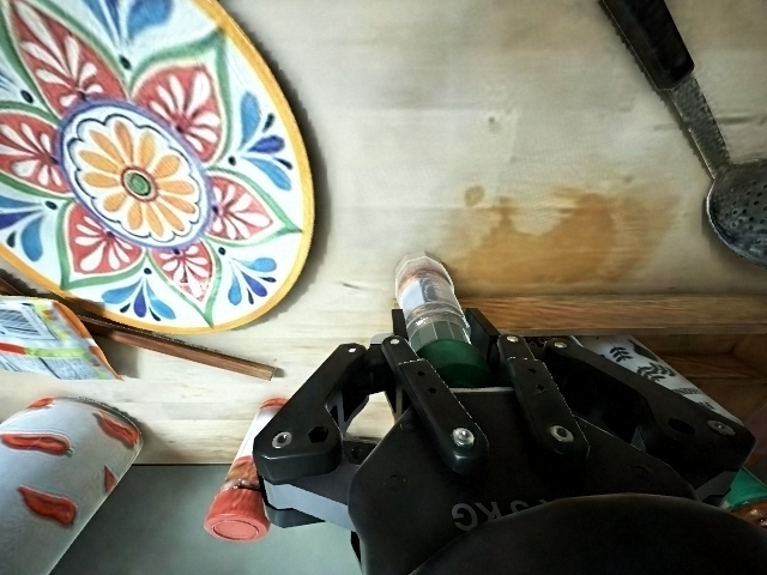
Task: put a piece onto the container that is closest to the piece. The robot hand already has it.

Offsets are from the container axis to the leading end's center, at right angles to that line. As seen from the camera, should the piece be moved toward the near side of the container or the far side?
far
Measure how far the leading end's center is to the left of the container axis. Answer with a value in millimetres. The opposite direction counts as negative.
0.1
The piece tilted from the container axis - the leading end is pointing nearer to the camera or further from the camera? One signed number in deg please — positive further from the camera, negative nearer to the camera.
-1
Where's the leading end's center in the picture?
[445, 369]
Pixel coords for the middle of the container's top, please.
[443, 361]
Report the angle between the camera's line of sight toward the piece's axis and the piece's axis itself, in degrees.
48
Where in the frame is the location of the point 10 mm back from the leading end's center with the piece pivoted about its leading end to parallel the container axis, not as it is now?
[449, 384]
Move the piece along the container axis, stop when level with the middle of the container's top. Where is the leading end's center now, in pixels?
[442, 358]
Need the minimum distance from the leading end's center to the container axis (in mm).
2.4
